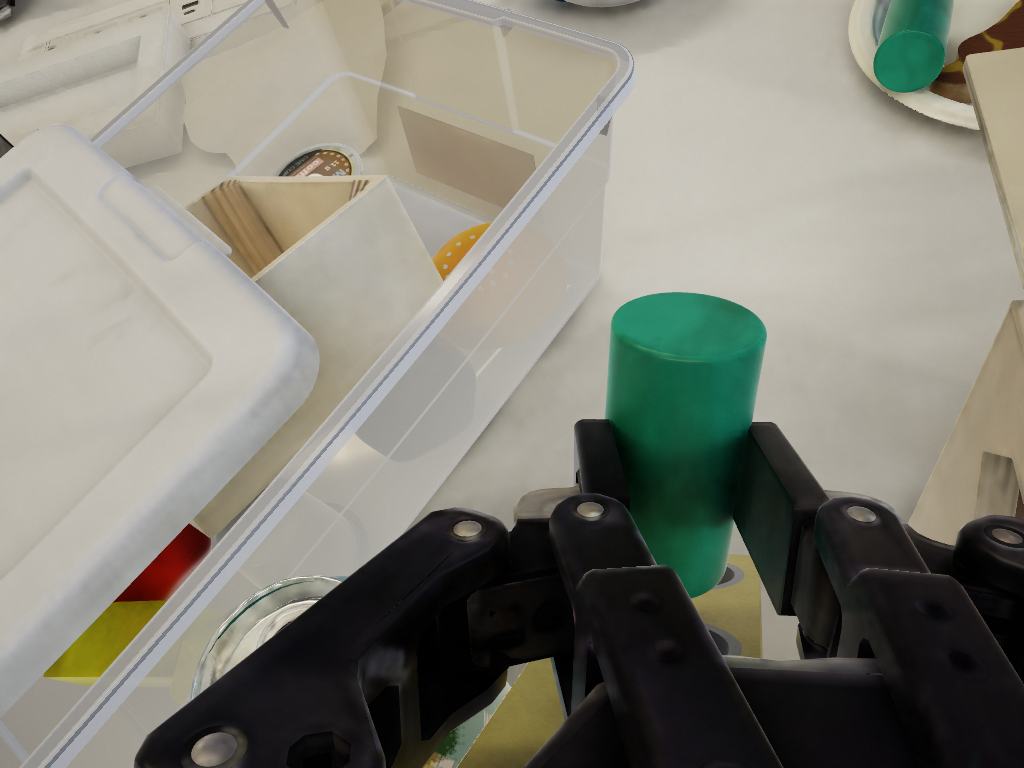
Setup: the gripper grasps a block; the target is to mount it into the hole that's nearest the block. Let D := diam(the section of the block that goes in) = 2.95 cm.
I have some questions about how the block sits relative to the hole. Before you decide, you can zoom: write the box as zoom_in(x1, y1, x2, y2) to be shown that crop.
zoom_in(450, 228, 990, 768)
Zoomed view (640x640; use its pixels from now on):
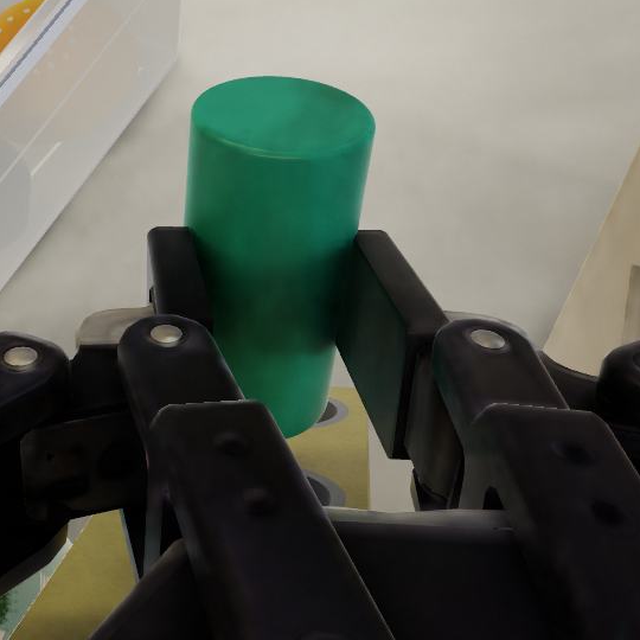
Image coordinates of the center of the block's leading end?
(249, 388)
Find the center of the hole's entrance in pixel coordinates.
(248, 492)
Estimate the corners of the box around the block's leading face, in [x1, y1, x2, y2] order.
[173, 339, 327, 444]
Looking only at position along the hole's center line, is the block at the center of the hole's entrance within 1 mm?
No
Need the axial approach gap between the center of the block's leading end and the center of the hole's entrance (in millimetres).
19 mm
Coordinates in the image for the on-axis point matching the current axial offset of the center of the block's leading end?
(246, 396)
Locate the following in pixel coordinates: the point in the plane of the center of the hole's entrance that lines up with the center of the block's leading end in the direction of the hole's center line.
(251, 482)
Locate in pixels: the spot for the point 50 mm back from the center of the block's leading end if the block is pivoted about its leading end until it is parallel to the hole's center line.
(243, 129)
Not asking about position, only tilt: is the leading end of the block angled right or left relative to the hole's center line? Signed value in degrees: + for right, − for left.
-6
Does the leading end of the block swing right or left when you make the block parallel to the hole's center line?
Right
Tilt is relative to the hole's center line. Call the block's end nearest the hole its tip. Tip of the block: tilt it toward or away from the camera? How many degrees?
Toward, 27°
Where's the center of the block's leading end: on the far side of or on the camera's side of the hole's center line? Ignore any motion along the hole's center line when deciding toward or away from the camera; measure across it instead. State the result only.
Far side
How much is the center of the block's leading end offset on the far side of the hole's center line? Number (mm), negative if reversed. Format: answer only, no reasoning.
+5
